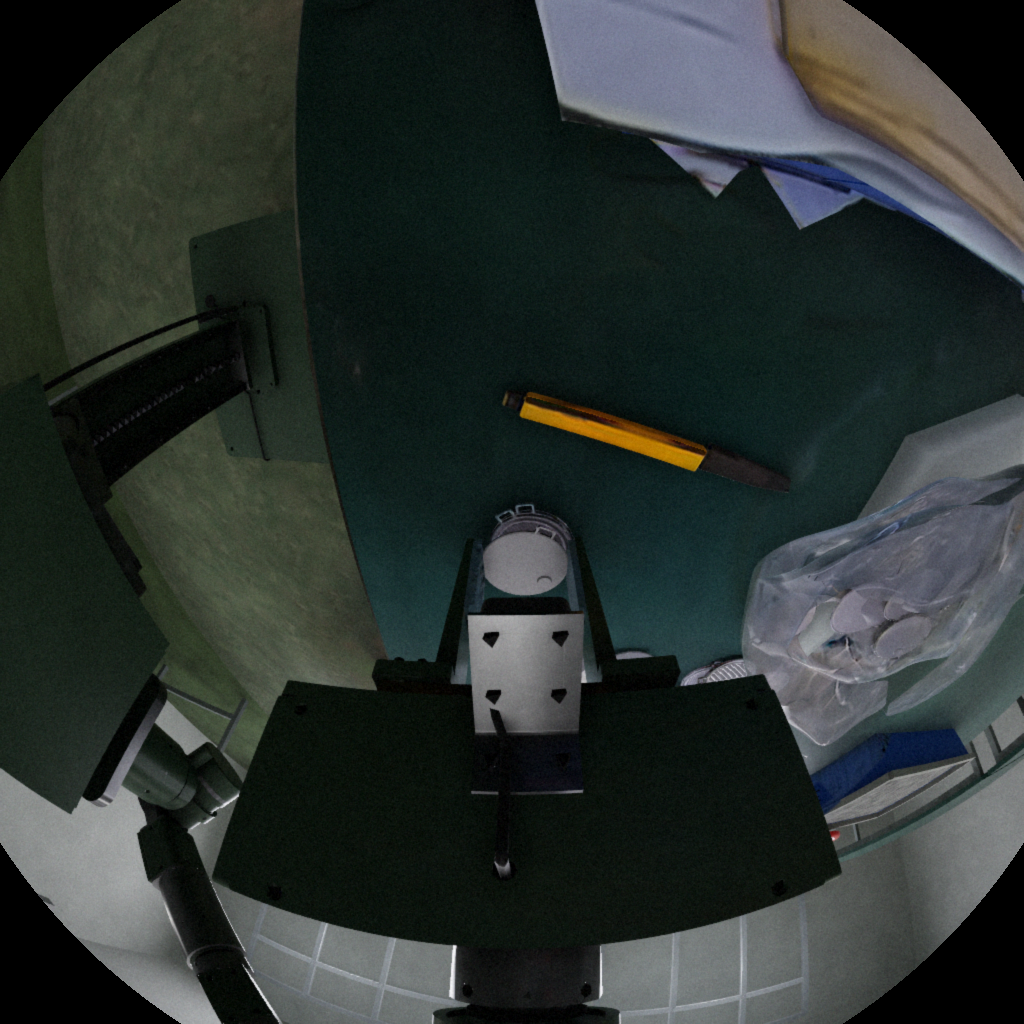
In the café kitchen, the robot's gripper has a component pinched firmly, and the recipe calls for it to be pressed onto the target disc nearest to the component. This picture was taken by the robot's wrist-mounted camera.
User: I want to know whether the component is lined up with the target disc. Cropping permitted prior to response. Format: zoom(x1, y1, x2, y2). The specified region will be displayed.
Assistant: zoom(450, 490, 610, 650)
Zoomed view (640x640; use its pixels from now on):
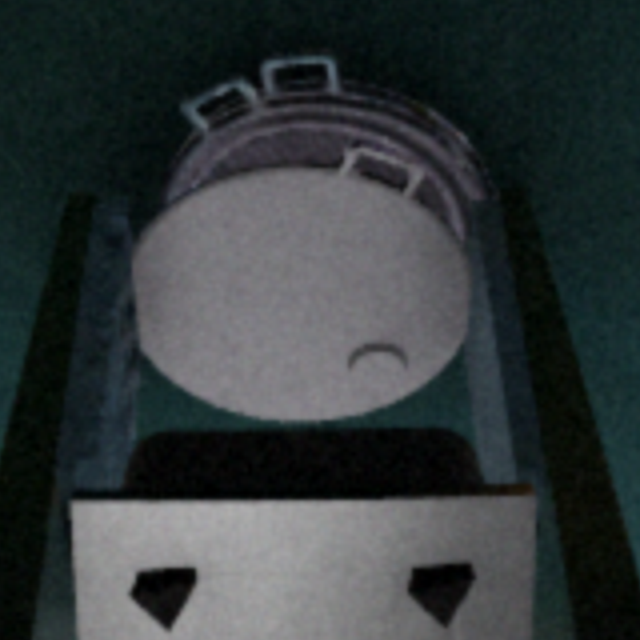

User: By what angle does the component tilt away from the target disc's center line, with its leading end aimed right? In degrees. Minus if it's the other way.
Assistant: -5

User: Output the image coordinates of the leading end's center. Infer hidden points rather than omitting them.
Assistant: (306, 282)

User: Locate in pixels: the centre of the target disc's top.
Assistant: (314, 222)

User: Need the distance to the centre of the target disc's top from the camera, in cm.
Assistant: 21.0 cm

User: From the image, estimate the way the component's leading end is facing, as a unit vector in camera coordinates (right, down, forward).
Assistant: [0.04, -0.59, 0.80]

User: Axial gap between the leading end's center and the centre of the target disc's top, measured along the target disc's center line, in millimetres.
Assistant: 11.4 mm

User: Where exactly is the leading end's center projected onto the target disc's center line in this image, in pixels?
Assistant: (306, 283)

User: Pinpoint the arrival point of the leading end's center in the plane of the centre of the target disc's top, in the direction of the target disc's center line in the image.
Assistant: (315, 222)
